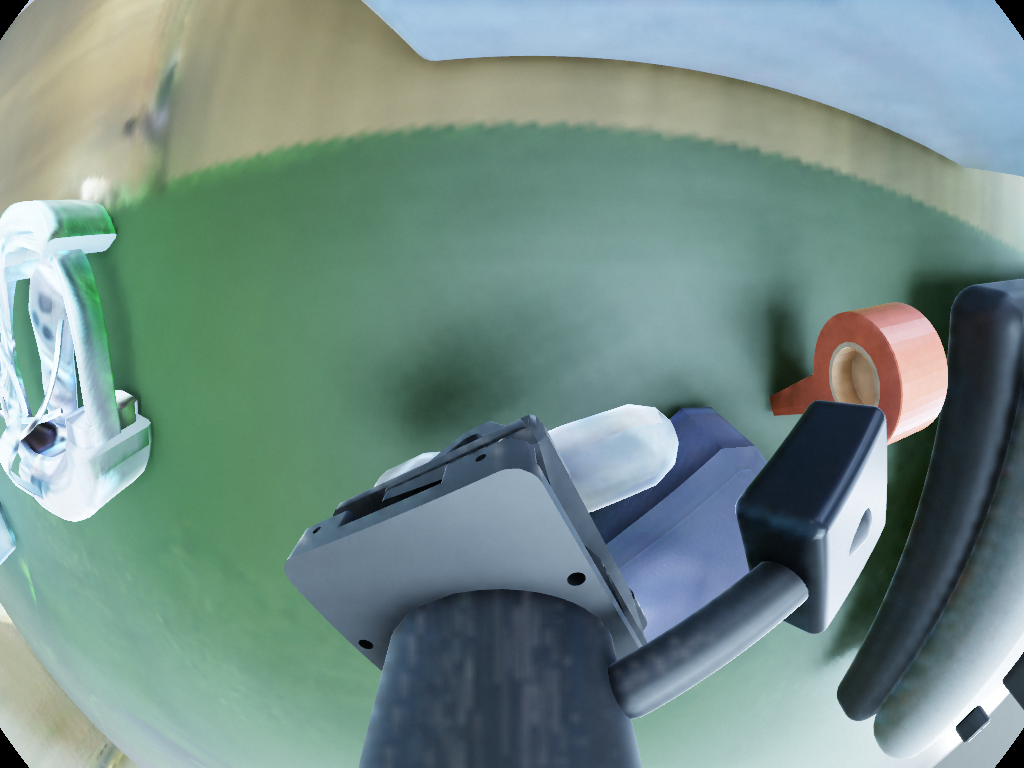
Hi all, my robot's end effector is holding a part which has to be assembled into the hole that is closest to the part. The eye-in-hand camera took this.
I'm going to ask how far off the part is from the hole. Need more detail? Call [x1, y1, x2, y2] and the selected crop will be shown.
[510, 160, 990, 640]
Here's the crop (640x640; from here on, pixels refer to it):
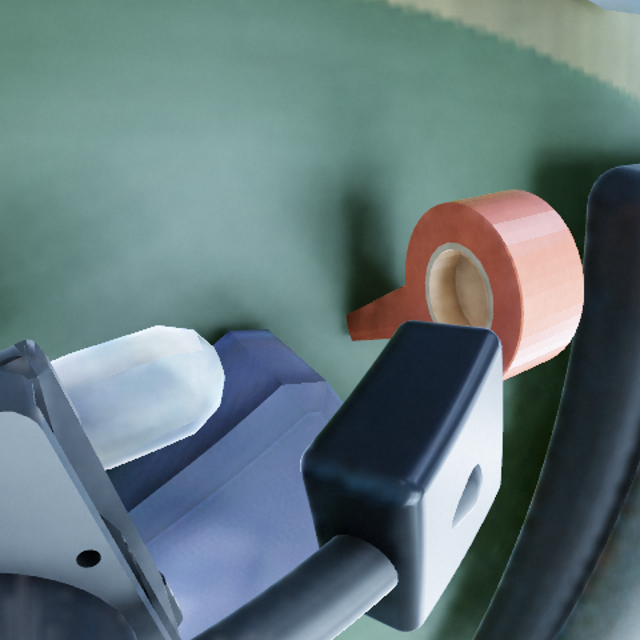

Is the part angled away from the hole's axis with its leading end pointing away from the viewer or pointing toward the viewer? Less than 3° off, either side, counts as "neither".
Toward

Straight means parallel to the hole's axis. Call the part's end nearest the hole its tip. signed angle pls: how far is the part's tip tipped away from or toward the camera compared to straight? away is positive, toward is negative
-10°

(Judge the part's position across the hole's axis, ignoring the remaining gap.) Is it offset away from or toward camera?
Toward

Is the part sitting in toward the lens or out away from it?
in

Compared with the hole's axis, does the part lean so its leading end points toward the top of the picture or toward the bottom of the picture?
Up
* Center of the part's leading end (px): [218, 362]
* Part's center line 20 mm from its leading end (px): [156, 386]
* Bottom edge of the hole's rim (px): [468, 344]
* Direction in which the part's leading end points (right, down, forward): [0.91, -0.35, -0.20]
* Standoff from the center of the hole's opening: 101 mm
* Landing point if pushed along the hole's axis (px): [465, 295]
